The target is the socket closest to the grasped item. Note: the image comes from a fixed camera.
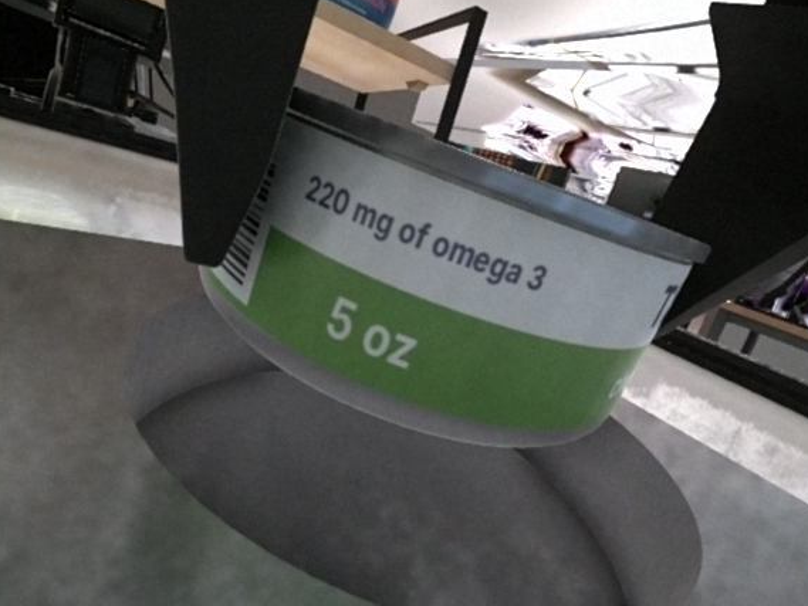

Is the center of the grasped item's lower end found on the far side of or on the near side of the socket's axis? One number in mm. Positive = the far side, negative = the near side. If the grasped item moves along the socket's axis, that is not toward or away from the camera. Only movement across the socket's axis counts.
20.6
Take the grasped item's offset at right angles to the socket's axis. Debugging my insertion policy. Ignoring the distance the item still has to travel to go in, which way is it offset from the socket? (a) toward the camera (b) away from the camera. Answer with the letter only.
b
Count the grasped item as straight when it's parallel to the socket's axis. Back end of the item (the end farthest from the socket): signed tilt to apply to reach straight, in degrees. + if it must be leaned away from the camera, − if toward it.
5°
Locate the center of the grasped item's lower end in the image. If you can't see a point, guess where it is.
(408, 316)
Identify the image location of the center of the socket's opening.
(420, 384)
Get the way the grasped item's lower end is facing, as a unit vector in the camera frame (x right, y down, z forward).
[-0.35, 0.90, 0.25]
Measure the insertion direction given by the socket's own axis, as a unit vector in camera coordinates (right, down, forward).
[-0.32, 0.93, 0.16]
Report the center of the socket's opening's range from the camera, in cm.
8.0 cm
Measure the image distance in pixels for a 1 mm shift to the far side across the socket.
2.4
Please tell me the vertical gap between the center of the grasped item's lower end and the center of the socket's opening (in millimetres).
4.6 mm
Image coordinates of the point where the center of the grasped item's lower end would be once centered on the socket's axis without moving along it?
(429, 359)
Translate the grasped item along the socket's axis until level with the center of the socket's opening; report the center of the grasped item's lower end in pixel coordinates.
(401, 336)
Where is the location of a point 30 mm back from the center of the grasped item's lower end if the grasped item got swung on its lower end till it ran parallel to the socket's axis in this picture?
(456, 178)
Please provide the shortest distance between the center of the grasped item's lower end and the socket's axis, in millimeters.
21.5 mm
